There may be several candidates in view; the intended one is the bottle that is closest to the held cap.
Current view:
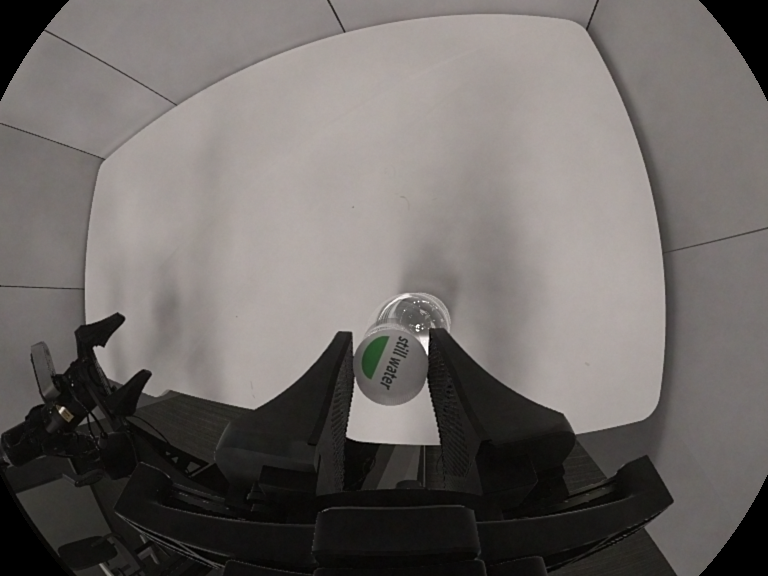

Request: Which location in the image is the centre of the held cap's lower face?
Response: (390, 371)
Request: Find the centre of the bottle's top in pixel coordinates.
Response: (383, 354)
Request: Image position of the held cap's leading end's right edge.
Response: (426, 375)
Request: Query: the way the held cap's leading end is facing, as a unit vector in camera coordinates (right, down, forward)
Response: [0.04, 0.60, 0.80]
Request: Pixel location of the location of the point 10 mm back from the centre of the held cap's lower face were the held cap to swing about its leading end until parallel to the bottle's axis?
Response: (385, 377)
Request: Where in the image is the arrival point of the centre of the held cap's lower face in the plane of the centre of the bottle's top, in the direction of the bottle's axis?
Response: (395, 365)
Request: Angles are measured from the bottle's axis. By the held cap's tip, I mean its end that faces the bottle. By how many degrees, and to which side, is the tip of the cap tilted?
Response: 9° to the left
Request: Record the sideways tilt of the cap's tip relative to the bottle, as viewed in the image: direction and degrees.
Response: Left, 9°
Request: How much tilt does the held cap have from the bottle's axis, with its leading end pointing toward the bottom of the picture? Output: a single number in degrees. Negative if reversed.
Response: 36
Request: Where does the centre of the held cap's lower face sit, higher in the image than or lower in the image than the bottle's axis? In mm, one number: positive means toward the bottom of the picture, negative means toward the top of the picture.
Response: 5.3
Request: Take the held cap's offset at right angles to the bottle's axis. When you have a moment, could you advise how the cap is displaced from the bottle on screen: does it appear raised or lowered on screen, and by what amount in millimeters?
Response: Lowered, 5.3 mm
